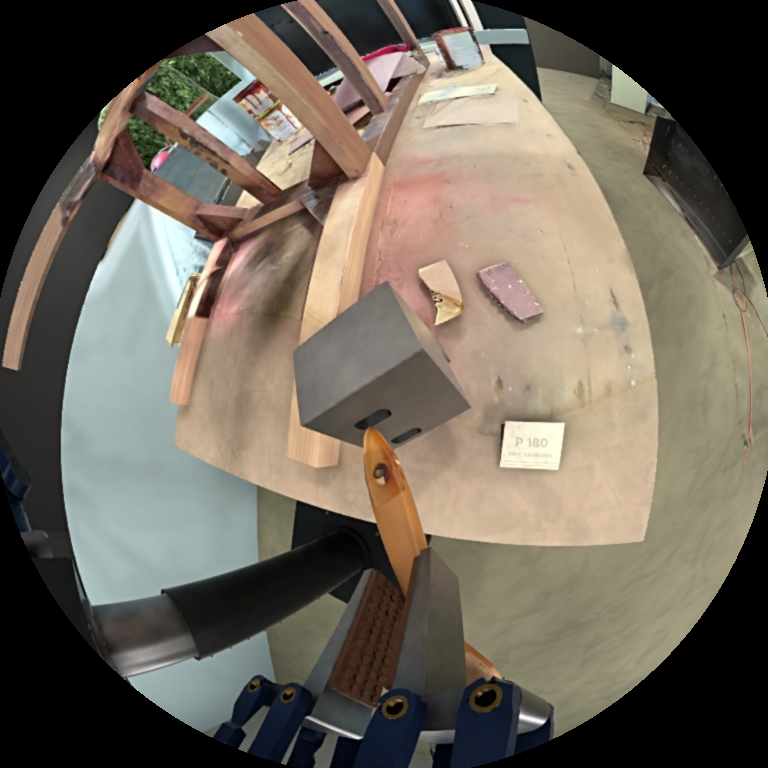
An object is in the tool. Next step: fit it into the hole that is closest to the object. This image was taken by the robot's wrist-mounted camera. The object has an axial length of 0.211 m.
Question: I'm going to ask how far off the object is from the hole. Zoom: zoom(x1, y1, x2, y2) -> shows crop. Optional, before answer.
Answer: zoom(240, 310, 430, 500)
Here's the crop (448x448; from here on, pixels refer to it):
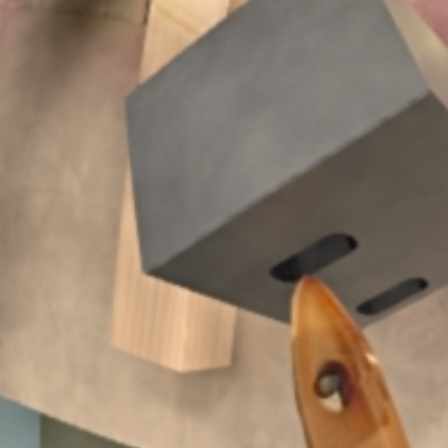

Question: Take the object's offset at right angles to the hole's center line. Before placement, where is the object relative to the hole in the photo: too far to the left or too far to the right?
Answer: It's too far to the left.

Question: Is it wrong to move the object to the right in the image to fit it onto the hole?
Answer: No

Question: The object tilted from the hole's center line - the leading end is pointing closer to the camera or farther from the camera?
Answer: Farther

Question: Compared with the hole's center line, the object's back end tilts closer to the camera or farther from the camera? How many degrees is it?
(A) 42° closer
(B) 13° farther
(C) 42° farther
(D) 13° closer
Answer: D

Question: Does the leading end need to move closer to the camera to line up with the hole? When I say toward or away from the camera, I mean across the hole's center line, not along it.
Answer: No

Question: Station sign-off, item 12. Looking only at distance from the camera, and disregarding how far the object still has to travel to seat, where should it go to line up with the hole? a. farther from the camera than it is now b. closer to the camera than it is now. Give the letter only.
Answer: a

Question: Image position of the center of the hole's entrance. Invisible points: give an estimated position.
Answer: (313, 259)

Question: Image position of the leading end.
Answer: (306, 278)

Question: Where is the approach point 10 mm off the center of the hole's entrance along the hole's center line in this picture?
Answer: (323, 293)

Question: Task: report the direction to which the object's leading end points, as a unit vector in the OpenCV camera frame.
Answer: [-0.25, -0.63, 0.73]

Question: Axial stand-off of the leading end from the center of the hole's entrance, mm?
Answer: 7.2 mm

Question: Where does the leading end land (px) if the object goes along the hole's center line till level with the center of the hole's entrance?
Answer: (299, 252)

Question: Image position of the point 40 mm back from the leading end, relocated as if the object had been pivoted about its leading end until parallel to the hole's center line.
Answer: (353, 435)

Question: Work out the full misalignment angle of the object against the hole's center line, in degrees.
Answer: 13°
